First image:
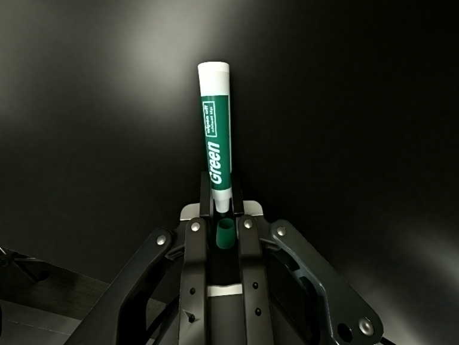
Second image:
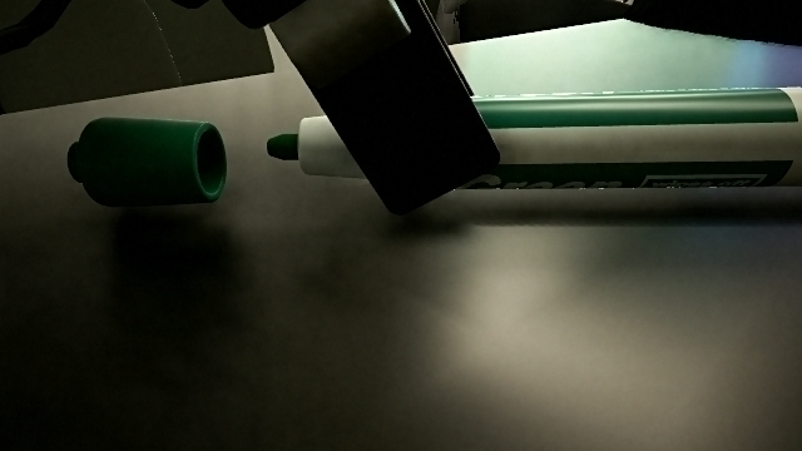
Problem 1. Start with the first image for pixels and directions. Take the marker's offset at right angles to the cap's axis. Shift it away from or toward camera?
Away
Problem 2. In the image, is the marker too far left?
Yes
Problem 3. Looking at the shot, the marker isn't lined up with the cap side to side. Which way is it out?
Left
